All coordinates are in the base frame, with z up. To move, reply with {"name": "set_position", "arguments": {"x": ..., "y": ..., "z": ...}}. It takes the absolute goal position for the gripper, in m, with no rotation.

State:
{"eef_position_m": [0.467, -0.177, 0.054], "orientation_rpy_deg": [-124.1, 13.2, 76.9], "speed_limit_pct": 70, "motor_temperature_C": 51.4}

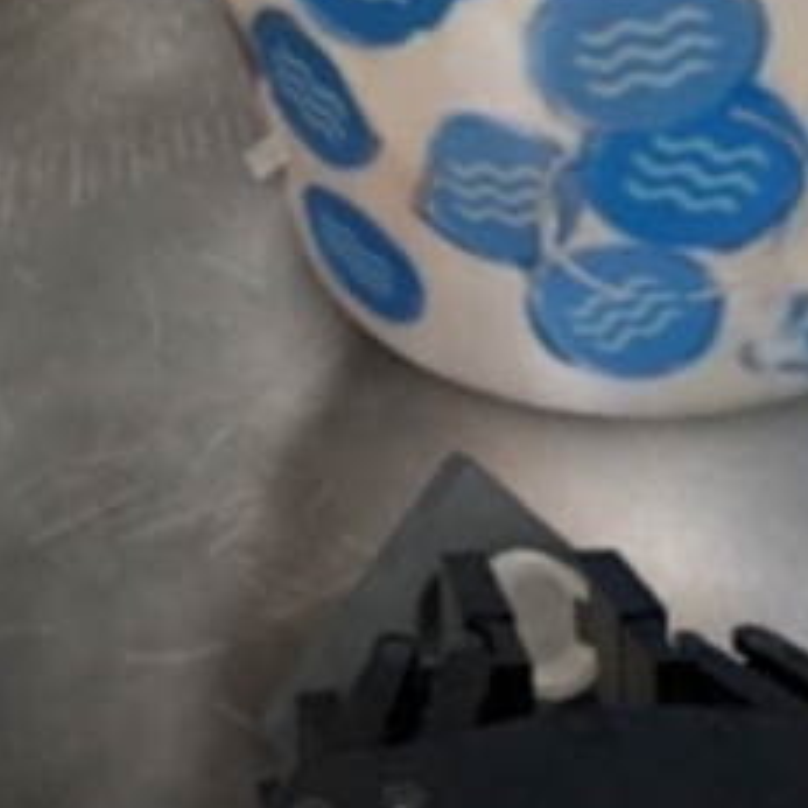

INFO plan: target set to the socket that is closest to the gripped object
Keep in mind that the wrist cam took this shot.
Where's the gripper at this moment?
[0.467, -0.177, 0.054]
